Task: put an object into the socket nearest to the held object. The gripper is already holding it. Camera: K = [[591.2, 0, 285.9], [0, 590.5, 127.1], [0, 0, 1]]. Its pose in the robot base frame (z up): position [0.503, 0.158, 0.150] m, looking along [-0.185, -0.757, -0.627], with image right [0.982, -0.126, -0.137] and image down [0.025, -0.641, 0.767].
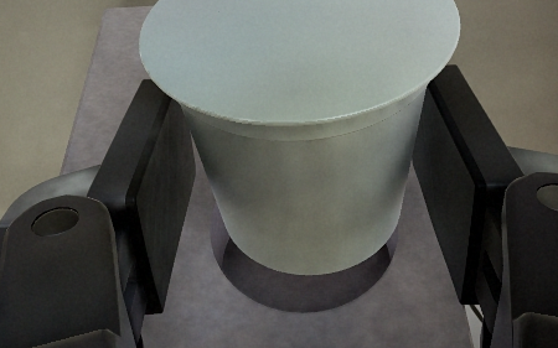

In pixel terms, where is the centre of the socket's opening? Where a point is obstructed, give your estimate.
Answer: (303, 222)

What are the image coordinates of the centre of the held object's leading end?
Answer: (310, 199)

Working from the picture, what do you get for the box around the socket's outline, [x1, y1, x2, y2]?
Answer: [210, 148, 398, 312]

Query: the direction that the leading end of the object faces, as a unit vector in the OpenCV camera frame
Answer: [0.08, 0.74, 0.67]

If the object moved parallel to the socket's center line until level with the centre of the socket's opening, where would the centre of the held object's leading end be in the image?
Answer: (311, 221)

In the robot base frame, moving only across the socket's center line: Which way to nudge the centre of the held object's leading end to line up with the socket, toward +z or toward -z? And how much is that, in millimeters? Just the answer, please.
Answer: 0 mm

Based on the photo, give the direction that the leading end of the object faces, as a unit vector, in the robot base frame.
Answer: [-0.03, -0.99, 0.13]

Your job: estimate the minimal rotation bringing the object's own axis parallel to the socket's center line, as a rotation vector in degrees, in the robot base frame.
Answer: [8, -1, -3]

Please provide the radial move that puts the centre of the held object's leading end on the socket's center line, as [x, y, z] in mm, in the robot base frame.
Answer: [-1.8, 0.1, 0.4]

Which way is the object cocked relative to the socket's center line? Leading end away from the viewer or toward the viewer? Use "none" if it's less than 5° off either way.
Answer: toward

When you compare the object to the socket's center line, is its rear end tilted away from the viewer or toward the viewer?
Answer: away

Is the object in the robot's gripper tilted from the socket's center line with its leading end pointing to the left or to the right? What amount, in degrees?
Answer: right, 1°

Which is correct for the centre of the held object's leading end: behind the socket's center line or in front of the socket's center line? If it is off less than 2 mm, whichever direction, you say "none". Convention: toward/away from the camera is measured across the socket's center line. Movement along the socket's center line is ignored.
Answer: none

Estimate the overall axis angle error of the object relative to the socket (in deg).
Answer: 8°

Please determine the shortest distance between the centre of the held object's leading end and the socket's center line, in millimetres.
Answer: 2 mm
